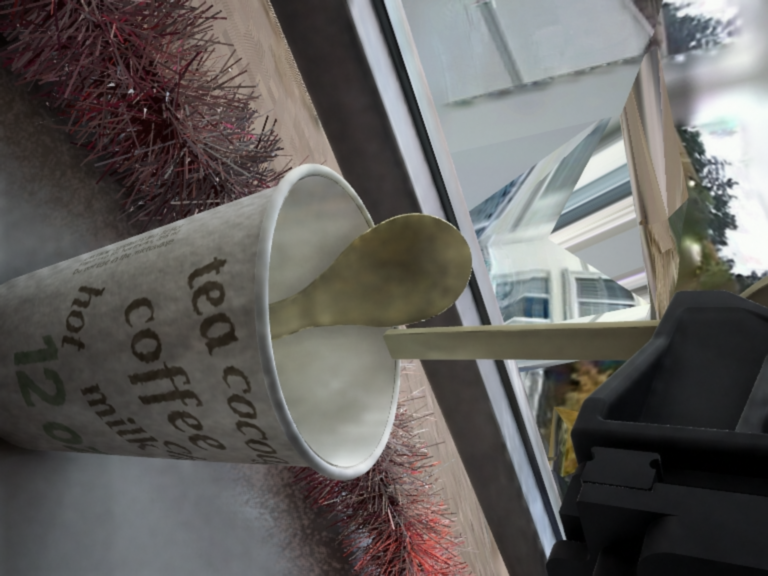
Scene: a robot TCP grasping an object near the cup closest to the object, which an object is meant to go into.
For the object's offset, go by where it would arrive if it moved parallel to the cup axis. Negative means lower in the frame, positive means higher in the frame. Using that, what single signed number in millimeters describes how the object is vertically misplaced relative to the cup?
-9.8 mm

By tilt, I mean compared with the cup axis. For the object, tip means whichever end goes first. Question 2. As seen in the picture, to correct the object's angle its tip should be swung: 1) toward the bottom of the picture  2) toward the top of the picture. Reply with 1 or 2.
1

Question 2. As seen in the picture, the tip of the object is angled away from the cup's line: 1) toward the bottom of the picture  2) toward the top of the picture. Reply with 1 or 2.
2

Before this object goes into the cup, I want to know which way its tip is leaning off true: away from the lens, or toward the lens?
Away from the lens

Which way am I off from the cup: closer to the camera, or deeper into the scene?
Deeper into the scene.

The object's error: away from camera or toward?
Away from the camera.
